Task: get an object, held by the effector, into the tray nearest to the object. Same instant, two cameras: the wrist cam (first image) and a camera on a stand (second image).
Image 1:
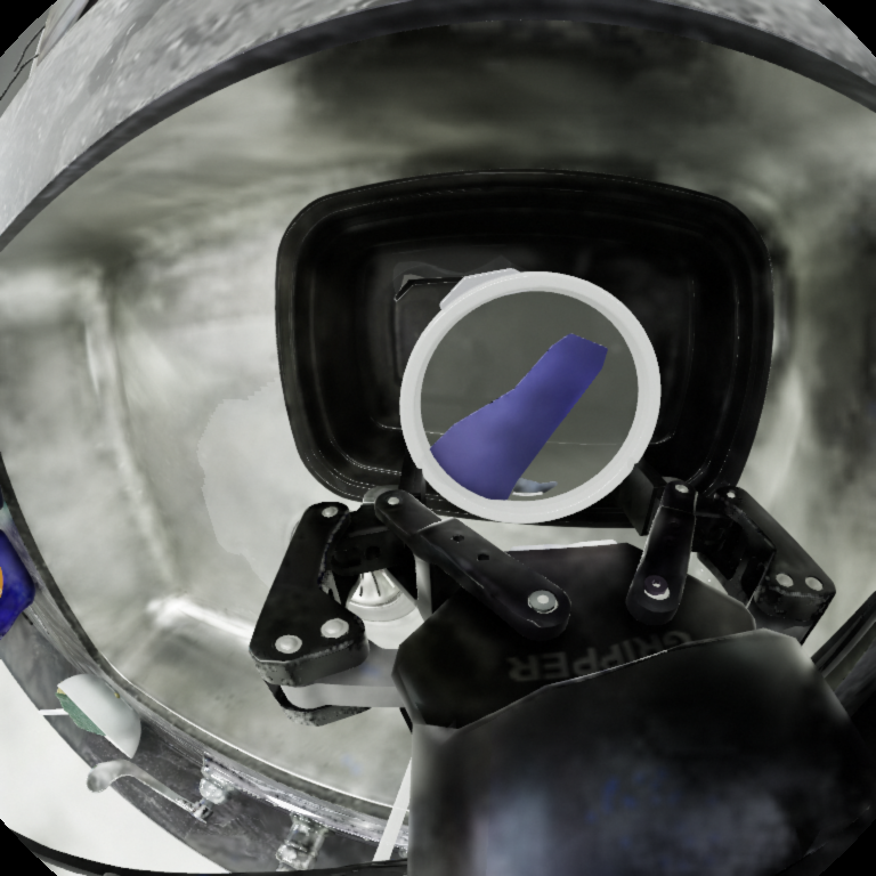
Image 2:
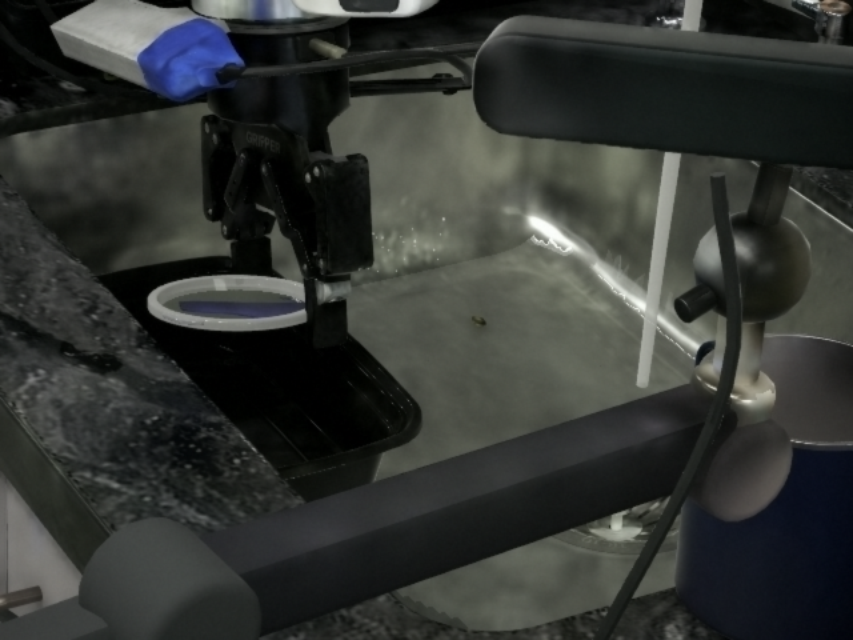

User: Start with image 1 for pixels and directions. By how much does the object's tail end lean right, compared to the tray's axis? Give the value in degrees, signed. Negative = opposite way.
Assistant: 12

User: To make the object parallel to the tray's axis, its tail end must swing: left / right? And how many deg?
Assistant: Left, 12 deg

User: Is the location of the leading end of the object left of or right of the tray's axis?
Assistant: Right

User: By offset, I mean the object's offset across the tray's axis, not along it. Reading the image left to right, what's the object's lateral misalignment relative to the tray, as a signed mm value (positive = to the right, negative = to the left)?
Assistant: +5 mm

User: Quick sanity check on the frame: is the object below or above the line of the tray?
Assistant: Below

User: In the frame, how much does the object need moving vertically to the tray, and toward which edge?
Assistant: 14 mm, toward the top edge

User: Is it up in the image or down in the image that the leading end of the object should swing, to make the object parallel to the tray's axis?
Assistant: Down

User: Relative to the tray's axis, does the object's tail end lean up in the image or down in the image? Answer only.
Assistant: Down
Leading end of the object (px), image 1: (529, 410)
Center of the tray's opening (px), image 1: (519, 359)
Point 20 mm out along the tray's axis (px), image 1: (517, 369)
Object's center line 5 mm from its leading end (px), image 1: (532, 415)
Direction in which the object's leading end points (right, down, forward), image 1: [0.02, -0.43, 0.90]
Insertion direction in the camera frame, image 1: [0.23, -0.36, 0.90]
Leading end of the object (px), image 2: (239, 310)
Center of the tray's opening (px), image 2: (219, 359)
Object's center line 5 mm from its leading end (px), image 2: (239, 301)
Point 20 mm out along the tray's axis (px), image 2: (220, 326)
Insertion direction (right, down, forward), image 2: [-0.06, 0.88, 0.48]
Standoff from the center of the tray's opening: 24 mm
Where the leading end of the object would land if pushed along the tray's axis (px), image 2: (238, 350)
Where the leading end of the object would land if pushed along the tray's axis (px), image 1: (530, 392)

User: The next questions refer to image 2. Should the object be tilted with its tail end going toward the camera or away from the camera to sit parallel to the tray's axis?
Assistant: Toward

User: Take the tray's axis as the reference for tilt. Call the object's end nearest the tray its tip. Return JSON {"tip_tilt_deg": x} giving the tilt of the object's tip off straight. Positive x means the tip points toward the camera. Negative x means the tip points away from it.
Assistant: {"tip_tilt_deg": 13}
